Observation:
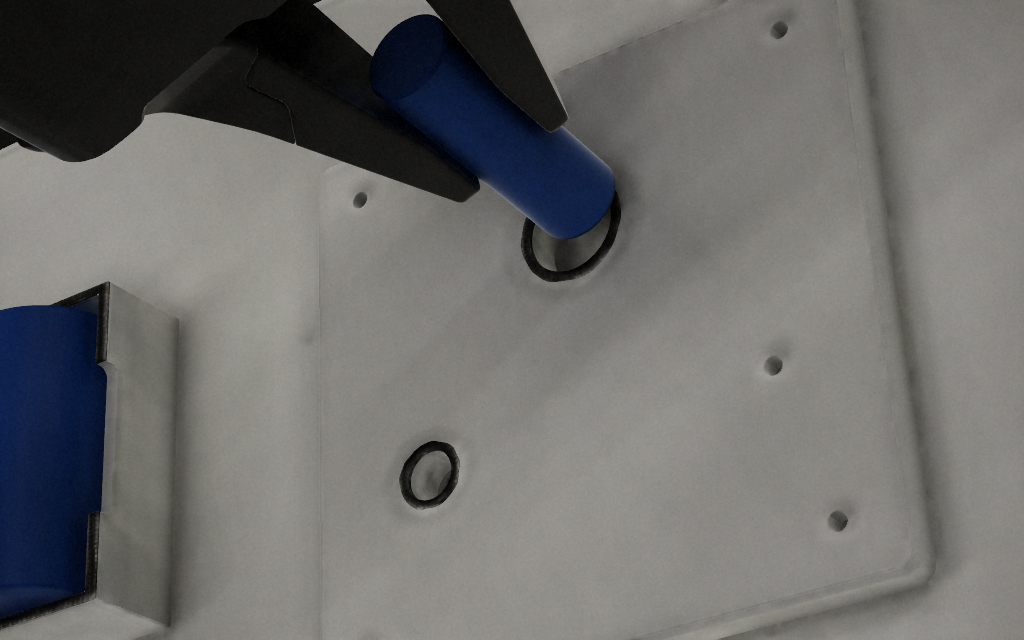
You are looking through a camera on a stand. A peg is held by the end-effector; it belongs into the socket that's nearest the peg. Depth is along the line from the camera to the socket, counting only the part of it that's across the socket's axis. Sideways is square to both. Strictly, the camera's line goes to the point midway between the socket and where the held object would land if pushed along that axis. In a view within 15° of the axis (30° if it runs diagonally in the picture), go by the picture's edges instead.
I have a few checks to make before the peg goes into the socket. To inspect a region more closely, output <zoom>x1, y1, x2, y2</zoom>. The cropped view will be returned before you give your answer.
<zoom>270, 0, 690, 420</zoom>
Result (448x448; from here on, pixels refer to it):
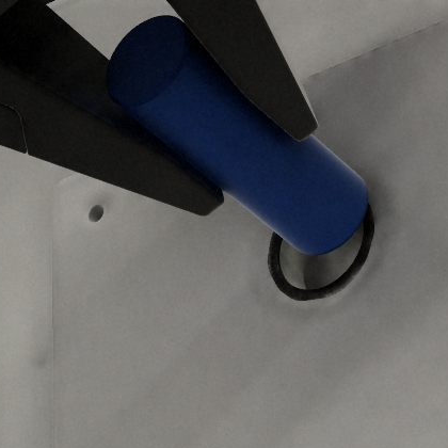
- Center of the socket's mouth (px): (319, 241)
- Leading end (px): (329, 213)
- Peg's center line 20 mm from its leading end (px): (258, 154)
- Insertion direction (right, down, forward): [0.57, 0.36, 0.74]
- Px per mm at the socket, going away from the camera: 4.5
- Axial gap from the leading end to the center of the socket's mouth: 4.9 mm
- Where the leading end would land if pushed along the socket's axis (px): (345, 225)
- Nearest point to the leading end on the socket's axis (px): (303, 229)
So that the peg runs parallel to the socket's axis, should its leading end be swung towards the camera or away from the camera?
Away
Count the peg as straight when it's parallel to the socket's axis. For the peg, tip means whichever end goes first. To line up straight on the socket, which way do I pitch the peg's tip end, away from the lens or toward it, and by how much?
Away from the lens, 3.7°
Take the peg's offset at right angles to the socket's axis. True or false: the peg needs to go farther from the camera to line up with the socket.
True
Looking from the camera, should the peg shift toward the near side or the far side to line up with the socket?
Far side
